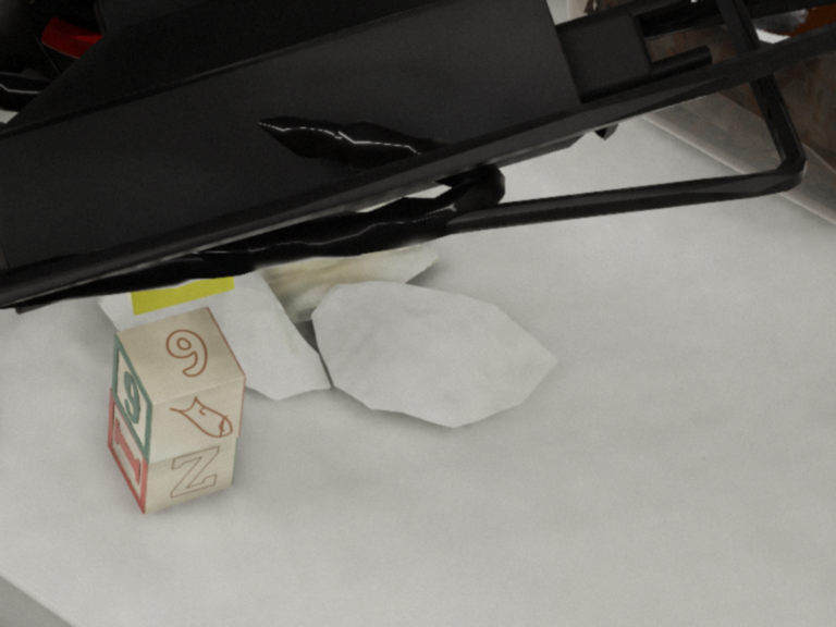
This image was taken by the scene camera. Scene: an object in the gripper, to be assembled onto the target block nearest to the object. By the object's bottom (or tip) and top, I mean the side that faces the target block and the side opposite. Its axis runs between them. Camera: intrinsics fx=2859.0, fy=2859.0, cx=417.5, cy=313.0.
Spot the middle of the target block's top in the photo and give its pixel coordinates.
(180, 354)
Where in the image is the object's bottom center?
(155, 223)
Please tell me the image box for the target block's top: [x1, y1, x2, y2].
[112, 304, 247, 405]
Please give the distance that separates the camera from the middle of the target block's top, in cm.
85.8 cm
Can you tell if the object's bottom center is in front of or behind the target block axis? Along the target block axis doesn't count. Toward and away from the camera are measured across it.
Behind
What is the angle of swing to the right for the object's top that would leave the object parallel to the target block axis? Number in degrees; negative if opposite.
5.8
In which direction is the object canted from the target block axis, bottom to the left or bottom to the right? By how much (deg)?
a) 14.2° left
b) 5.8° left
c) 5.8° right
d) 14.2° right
c
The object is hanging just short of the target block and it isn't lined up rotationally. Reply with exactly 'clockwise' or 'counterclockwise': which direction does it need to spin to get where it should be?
counterclockwise
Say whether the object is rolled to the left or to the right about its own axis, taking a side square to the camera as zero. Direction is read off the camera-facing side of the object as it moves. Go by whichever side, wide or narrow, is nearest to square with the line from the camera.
Right
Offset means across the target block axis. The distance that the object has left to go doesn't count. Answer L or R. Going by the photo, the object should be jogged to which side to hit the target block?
R
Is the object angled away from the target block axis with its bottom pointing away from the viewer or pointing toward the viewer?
Away
